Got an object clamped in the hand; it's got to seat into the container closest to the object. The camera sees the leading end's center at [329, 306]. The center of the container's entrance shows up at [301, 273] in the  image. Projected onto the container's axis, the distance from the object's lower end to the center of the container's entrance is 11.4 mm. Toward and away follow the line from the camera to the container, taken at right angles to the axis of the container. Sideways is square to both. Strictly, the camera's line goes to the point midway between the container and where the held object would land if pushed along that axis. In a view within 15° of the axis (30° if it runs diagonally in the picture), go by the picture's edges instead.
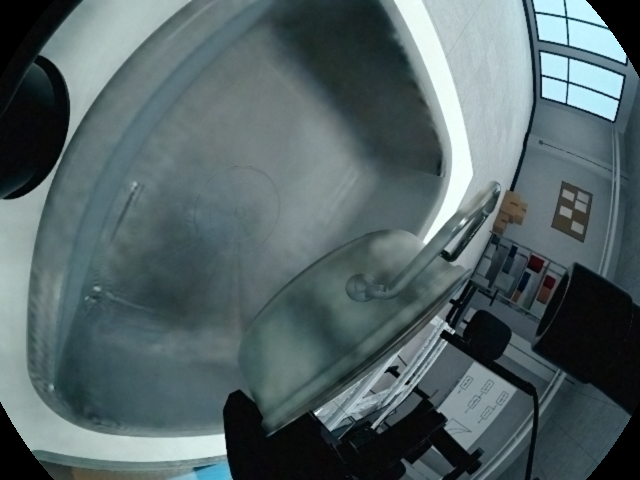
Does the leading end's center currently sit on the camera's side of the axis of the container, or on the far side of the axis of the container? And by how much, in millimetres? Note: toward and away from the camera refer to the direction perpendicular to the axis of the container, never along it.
14.7 mm to the far side
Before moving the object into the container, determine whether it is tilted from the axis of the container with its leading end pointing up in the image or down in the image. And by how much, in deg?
10° up
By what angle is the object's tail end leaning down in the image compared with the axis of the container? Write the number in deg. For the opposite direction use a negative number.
10
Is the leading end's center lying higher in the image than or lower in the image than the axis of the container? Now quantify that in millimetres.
2.6 mm lower
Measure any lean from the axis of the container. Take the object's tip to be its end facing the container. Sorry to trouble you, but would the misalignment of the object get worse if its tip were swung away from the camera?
No
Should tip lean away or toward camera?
away
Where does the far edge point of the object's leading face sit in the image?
[350, 319]
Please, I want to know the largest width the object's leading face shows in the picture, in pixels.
200
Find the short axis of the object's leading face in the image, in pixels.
73
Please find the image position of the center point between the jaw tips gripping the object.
[263, 397]
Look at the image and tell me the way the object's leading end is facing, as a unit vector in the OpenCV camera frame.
[-0.57, -0.63, 0.53]
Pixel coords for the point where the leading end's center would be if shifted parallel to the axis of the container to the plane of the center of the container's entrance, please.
[313, 292]
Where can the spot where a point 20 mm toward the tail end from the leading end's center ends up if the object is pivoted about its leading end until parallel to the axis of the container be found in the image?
[363, 335]
